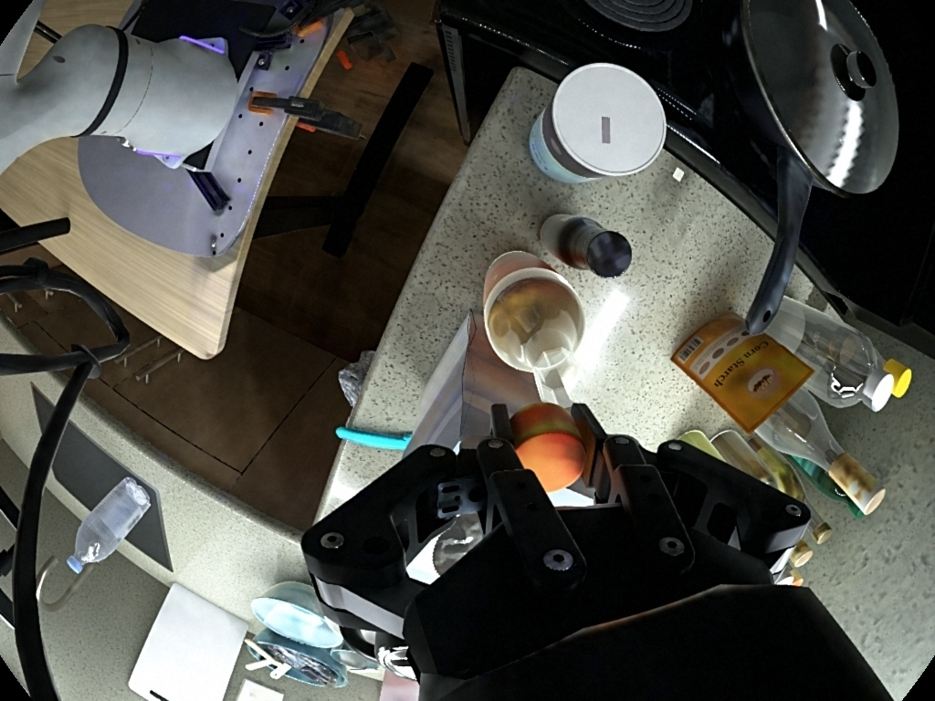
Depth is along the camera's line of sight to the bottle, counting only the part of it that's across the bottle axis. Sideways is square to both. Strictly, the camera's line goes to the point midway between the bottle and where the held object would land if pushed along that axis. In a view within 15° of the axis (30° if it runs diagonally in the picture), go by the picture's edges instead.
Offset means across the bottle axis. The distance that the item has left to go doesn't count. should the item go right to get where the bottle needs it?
yes
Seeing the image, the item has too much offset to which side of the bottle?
The left
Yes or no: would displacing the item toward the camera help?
Yes
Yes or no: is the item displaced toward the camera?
No
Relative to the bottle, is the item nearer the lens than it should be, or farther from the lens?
Farther
